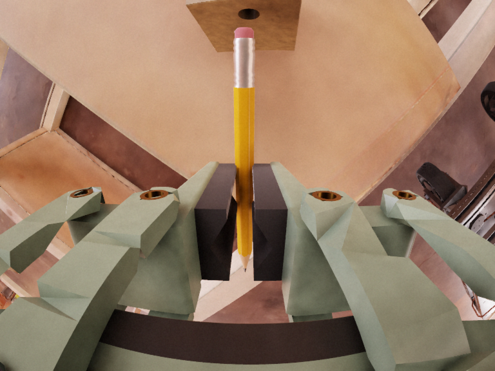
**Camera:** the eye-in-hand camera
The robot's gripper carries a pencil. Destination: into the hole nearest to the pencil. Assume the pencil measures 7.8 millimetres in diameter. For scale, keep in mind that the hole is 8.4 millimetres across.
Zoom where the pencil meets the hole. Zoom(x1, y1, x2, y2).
zoom(190, 0, 320, 130)
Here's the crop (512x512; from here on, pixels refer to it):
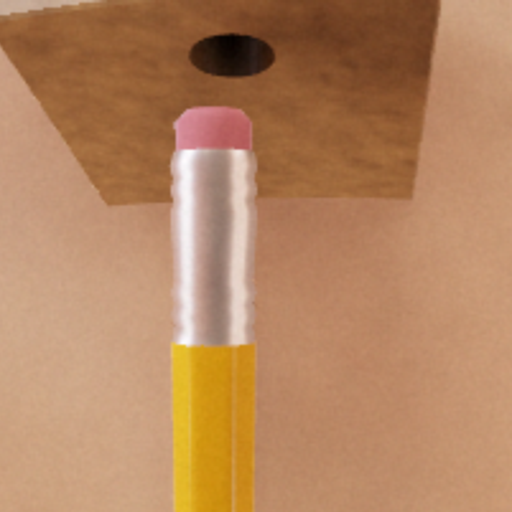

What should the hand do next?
Tilt the pencil's back end 23.0° nearer to the camera, pivoting on its leading end. Move the pencil 1.6 mm to the right and 5.4 mm further from the camera. Then guide it straight in.
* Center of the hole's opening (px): (232, 56)
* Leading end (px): (213, 110)
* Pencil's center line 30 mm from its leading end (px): (213, 422)
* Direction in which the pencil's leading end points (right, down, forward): [0.00, -0.86, -0.52]
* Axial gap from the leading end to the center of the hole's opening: 9.8 mm
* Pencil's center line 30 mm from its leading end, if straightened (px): (206, 424)
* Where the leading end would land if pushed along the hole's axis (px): (216, 26)
